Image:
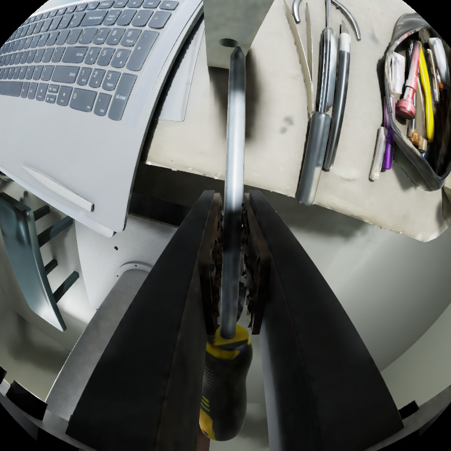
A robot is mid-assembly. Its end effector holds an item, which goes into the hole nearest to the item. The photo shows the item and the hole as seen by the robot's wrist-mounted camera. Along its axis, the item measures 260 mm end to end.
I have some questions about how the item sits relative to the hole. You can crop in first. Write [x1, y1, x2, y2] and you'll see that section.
[170, 20, 270, 120]
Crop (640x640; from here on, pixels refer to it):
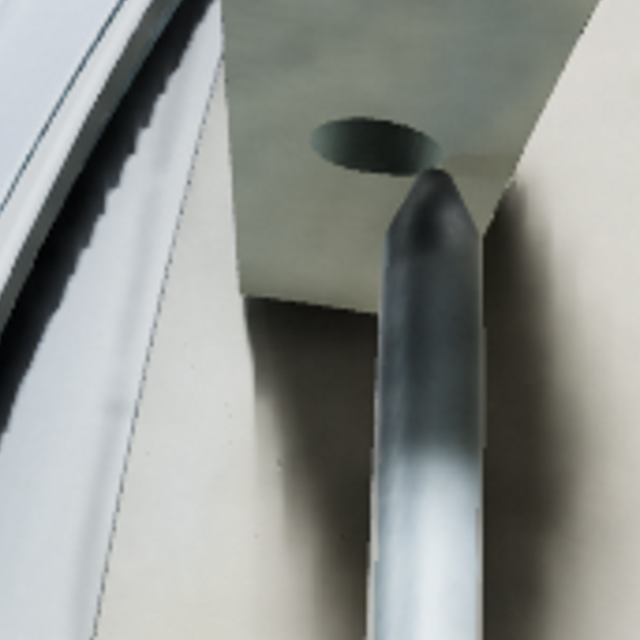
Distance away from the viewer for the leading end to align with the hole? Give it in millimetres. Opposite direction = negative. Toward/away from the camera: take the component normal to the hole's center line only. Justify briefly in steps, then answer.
Leading end at (433, 171), hole at (376, 148)
Gap along the axis ≈ 0.9 mm
Pushed straight in, it lands at (435, 163)
Its miss has a component of 4.8 px away from the viewer
Scale that way ≈ 4.98 px/mm
Offset = 4.8 / 4.98 = 1.0 mm
Answer: -1.0
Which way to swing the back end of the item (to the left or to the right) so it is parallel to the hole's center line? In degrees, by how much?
6° left
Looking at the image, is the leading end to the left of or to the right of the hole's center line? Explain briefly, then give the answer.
Leading end at (433, 171), hole at (376, 148)
Gap along the axis ≈ 0.9 mm
Pushed straight in, it lands at (435, 163)
Its miss has a component of 61.2 px to the right
Scale that way ≈ 12.49 px/mm
Offset = 61.2 / 12.49 = 4.9 mm
Answer: right
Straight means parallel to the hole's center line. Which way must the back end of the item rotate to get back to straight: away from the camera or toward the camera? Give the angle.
Away from the camera, 19°
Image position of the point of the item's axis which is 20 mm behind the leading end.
(430, 344)
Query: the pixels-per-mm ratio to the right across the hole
12.5
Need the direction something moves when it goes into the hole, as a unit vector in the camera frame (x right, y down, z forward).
[0.17, -0.89, -0.42]
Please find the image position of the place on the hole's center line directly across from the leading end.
(374, 156)
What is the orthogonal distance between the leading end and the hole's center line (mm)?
5.0
